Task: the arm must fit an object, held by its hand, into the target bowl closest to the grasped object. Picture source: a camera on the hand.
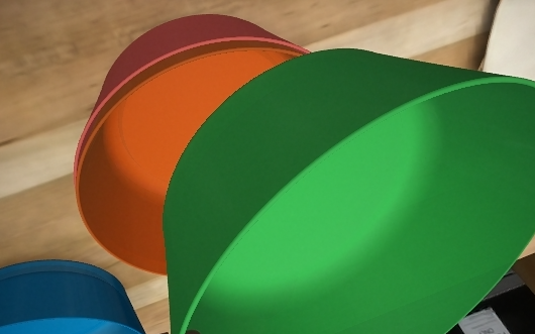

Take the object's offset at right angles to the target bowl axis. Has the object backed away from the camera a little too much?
No

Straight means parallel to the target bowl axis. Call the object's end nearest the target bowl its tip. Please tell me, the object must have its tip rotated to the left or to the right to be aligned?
To the right.

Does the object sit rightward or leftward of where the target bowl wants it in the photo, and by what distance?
Rightward, 22 mm

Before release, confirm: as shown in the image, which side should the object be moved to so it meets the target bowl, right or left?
Left

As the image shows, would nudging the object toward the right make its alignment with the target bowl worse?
Yes
